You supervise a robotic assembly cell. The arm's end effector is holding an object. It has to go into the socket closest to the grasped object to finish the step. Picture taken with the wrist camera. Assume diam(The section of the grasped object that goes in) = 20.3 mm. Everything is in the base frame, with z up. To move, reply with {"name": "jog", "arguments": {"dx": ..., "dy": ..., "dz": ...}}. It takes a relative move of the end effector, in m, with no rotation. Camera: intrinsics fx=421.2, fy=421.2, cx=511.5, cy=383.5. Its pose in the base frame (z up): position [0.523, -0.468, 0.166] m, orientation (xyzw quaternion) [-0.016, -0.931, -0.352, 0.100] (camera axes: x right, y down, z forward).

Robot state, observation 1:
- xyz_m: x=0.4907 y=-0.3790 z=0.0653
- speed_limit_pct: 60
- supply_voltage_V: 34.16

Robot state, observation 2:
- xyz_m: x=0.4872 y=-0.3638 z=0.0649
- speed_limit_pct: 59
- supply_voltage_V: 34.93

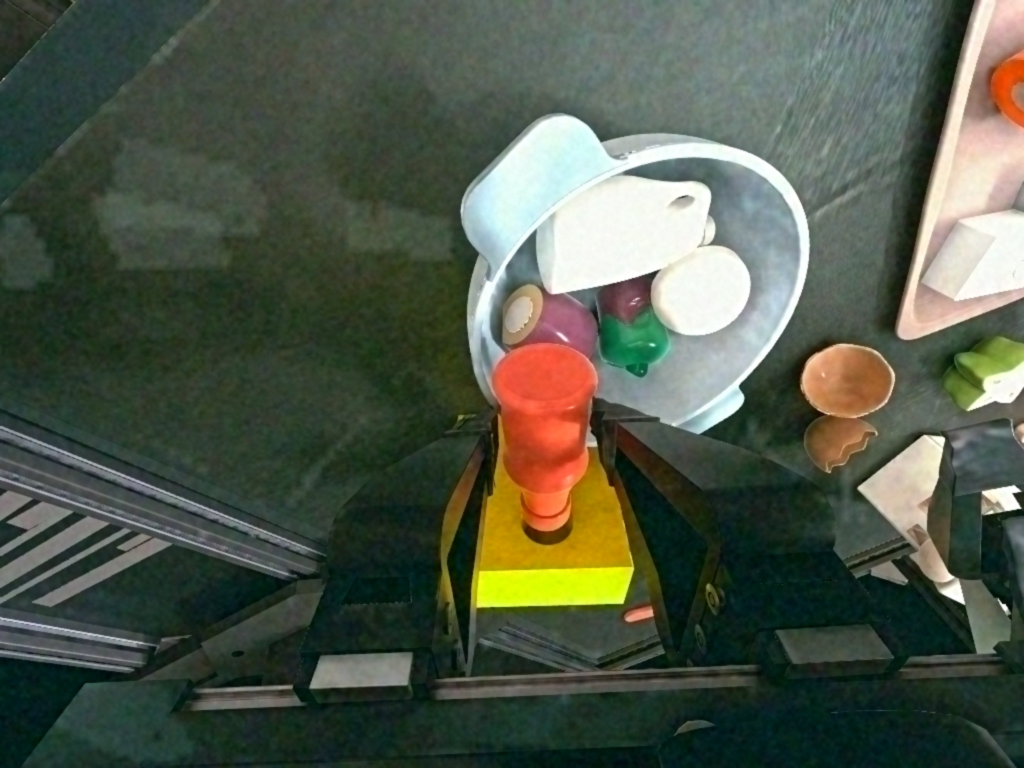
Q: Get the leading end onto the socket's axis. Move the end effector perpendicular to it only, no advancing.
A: {"name": "jog", "arguments": {"dx": -0.0010, "dy": -0.0001, "dz": -0.0017}}
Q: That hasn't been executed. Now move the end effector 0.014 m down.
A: {"name": "jog", "arguments": {"dx": 0.0000, "dy": 0.0000, "dz": -0.0140}}
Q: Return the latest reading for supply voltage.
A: 34.93 V
